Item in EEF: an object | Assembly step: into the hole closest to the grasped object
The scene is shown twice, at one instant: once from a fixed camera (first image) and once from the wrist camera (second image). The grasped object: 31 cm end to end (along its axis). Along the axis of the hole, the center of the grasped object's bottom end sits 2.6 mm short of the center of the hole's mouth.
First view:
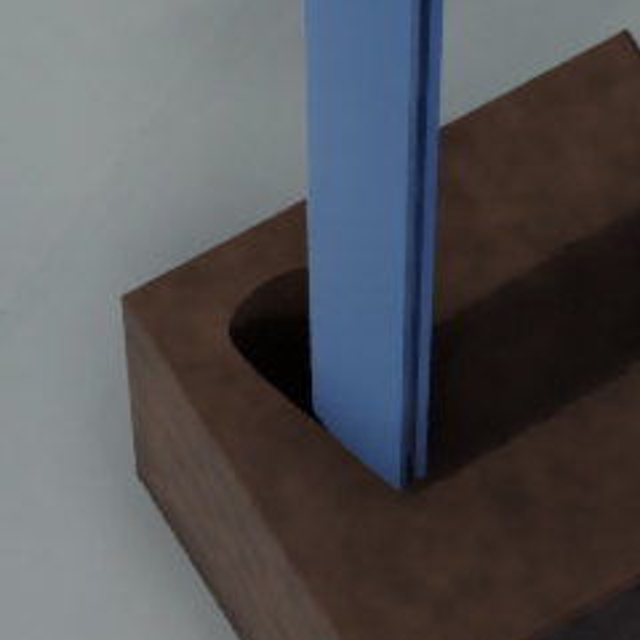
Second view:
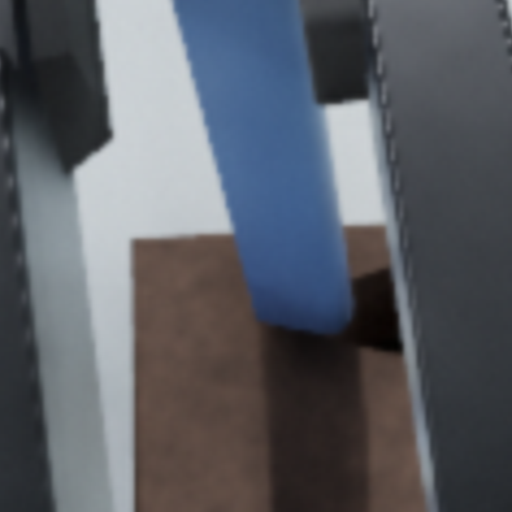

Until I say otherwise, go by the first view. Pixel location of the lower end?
[374, 426]

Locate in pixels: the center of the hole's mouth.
[323, 356]

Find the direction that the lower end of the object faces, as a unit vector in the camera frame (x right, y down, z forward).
[-0.02, 0.41, 0.91]

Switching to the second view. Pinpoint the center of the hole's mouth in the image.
[374, 310]

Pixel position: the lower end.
[304, 307]

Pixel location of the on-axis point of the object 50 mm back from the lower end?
[275, 163]

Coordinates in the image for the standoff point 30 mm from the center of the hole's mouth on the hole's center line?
[361, 233]

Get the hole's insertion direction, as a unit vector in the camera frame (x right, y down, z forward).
[0.13, 0.34, 0.93]

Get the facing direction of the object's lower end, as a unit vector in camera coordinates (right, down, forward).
[0.12, 0.35, 0.93]

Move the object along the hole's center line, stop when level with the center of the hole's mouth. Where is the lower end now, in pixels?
[306, 313]

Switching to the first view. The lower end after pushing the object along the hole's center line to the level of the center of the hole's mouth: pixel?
[373, 437]

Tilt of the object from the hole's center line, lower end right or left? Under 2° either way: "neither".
neither

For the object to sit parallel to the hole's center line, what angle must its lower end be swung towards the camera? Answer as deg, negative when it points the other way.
-1

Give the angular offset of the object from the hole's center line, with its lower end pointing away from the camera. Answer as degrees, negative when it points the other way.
-1

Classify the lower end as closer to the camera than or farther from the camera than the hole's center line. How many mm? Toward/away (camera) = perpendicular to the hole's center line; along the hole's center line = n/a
Closer, 7.7 mm

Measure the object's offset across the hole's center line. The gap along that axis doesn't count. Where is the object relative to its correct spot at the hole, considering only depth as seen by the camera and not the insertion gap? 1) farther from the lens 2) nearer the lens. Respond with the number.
2
